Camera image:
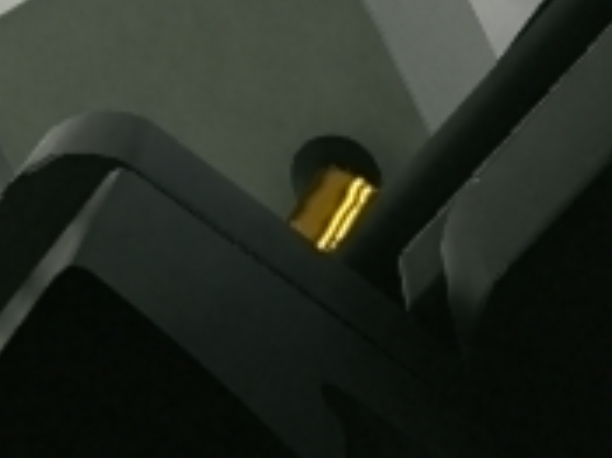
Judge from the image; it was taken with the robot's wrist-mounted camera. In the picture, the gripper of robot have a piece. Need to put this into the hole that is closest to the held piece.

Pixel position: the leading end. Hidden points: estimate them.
(352, 190)
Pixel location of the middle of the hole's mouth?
(336, 182)
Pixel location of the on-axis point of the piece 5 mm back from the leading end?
(333, 221)
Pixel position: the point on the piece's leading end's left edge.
(317, 179)
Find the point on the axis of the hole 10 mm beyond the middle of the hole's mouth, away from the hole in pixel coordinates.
(307, 208)
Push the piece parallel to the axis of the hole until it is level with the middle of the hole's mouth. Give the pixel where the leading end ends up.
(359, 183)
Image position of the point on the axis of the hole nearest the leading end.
(328, 189)
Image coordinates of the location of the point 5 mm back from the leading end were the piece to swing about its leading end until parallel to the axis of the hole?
(338, 204)
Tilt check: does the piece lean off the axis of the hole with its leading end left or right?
right
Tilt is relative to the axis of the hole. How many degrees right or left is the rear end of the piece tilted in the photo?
10.9° left.
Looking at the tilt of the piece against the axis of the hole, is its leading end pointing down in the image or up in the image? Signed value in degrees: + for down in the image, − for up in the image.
-34.6
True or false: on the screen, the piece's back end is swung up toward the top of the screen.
False
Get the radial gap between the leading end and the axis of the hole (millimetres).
3.2 mm
